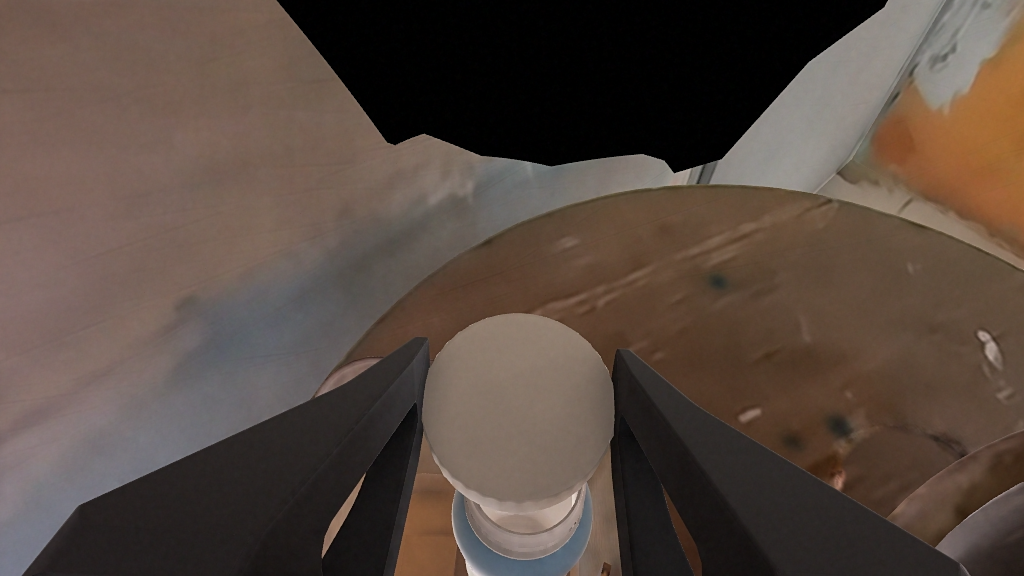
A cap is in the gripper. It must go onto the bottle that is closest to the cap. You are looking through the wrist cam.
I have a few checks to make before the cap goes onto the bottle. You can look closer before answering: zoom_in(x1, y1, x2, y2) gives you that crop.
zoom_in(300, 226, 650, 576)
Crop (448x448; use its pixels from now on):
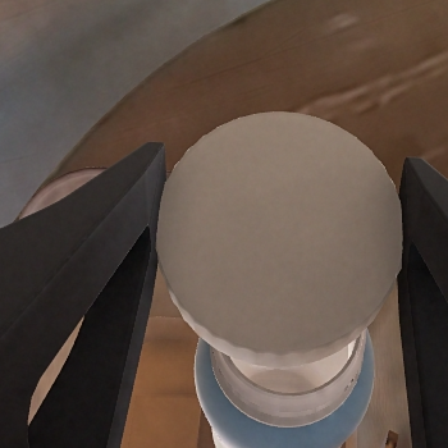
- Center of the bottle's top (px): (289, 320)
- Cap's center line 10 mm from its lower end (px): (279, 229)
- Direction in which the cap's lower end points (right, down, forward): [-0.01, 0.48, 0.88]
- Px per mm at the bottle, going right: 4.3
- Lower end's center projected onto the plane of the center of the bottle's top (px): (273, 328)
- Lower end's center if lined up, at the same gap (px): (298, 236)
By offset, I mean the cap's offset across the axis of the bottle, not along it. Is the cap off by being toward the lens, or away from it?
Toward the lens, 2.2 mm.
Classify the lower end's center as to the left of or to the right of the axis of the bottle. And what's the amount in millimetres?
Left, 3.5 mm
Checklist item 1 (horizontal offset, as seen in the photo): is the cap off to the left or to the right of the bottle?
Left
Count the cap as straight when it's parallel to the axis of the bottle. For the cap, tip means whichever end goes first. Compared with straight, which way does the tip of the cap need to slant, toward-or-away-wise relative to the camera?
Toward the camera
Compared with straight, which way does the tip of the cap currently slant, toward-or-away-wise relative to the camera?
Away from the camera
